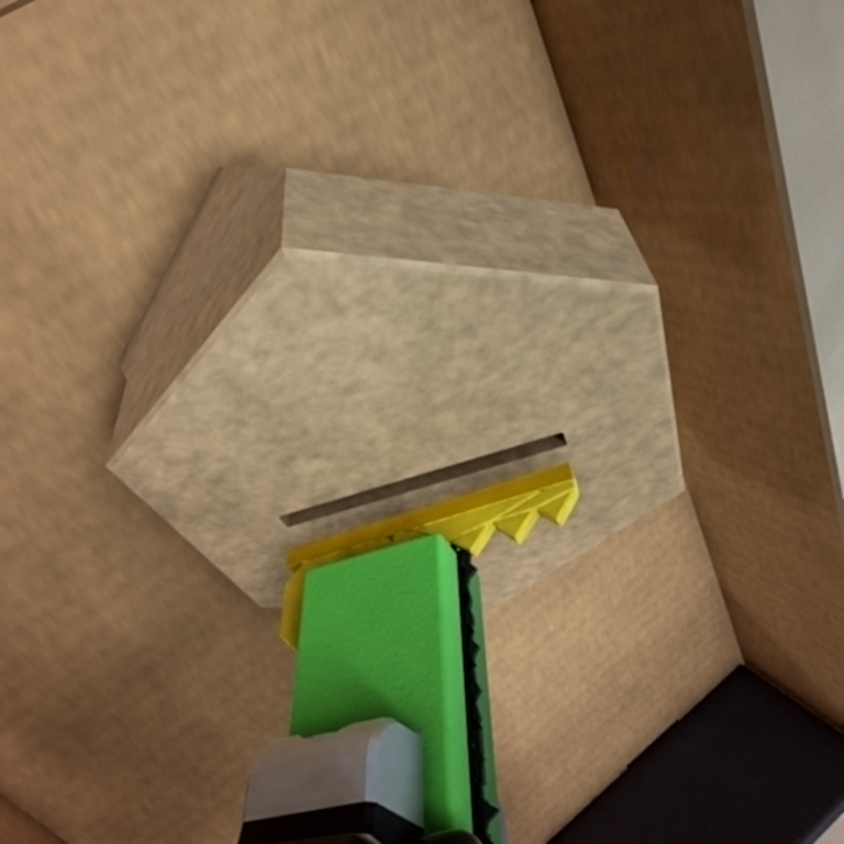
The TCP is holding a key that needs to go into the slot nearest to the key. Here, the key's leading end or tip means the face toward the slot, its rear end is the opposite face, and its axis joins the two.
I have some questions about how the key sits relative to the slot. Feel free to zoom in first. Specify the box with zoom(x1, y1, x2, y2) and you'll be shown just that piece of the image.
zoom(230, 260, 690, 720)
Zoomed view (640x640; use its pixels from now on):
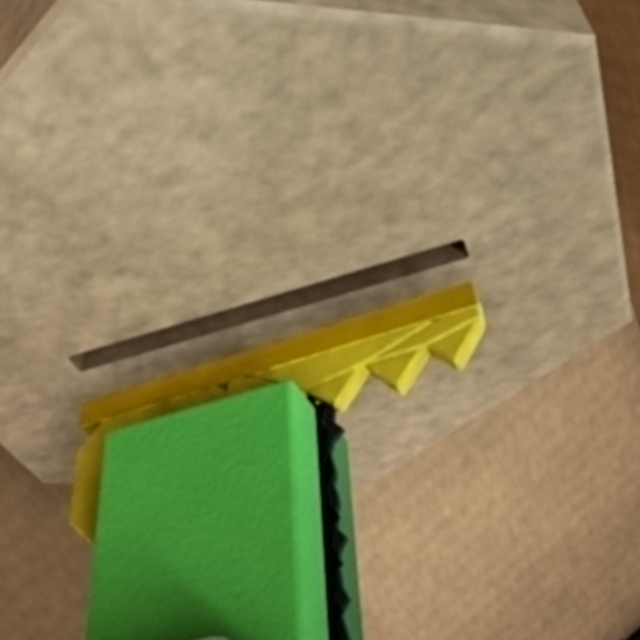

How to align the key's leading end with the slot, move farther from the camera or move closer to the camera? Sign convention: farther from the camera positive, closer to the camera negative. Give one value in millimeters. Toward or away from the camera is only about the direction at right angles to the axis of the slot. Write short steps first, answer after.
Leading end at (268, 351), slot at (262, 308)
Gap along the axis ≈ 6.7 mm
Pushed straight in, it lands at (263, 306)
Its miss has a component of 2.3 px closer to the camera
Scale that way ≈ 5.14 px/mm
Offset = 2.3 / 5.14 = 0.4 mm
Answer: 0.4

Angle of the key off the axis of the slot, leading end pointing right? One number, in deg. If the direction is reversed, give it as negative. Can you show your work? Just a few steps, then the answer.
Leading end at (268, 351)
10 mm back along its center line: (271, 425)
If it were straight, that would be at (277, 425)
The difference has a component of 6.0 px left
At about 9.13 px/mm, that's 6.0 / 9.13 = 0.7 mm
Its rear end leans asin(0.7 / 10) = 4° that way, so its leading end points right
Answer: 4

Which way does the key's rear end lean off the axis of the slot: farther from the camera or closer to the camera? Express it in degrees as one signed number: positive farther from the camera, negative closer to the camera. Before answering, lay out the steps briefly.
If it were straight, the key would be seen about 54° from end-on
It's seen about 54° from end-on
Its rear end leans 54 - 54 = 0°
Answer: 0

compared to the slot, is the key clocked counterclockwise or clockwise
counterclockwise

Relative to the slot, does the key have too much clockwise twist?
No.

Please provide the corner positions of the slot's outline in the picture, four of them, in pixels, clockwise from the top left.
(66, 357), (463, 238), (469, 257), (80, 372)

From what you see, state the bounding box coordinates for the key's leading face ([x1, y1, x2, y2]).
[79, 278, 479, 414]

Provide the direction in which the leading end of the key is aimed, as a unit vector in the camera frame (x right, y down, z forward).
[-0.03, -0.73, 0.69]

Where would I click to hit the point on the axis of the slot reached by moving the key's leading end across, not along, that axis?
(268, 353)
